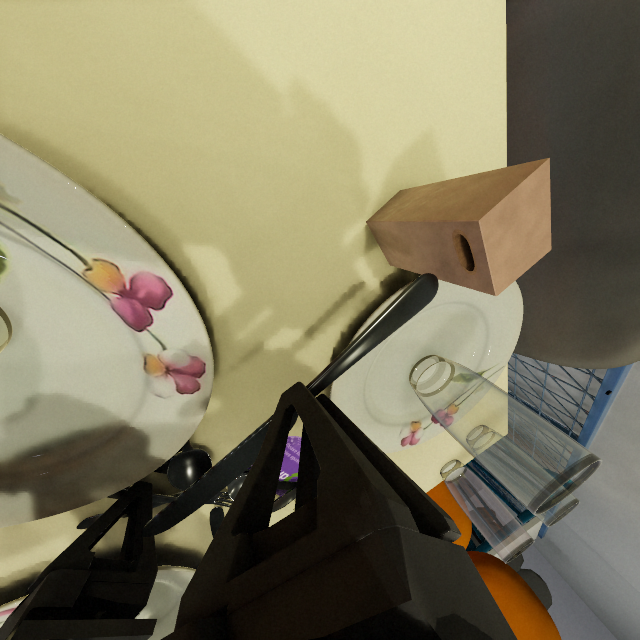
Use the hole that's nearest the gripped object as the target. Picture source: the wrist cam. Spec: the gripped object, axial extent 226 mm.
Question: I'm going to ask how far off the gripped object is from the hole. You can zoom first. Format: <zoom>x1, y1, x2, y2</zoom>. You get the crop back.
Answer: <zoom>340, 170, 540, 370</zoom>
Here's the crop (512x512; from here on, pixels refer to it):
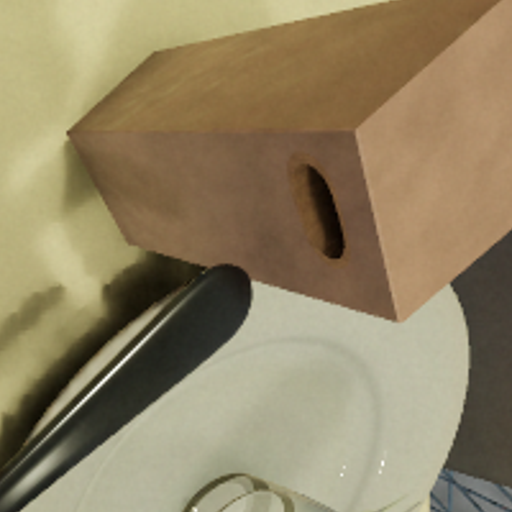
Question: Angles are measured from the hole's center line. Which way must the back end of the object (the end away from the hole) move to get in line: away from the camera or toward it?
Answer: Away from the camera
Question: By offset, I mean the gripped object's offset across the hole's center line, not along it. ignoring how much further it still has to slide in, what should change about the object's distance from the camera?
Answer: make it closer
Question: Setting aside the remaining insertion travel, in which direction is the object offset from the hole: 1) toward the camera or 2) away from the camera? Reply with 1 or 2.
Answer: 2
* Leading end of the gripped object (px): (248, 278)
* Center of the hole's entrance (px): (319, 214)
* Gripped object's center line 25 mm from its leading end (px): (168, 351)
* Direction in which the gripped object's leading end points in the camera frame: [0.74, -0.67, 0.00]
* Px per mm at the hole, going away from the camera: 3.3
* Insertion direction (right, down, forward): [0.74, -0.67, -0.05]
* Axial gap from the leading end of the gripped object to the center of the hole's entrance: 12.6 mm
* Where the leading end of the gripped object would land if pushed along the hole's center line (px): (291, 240)
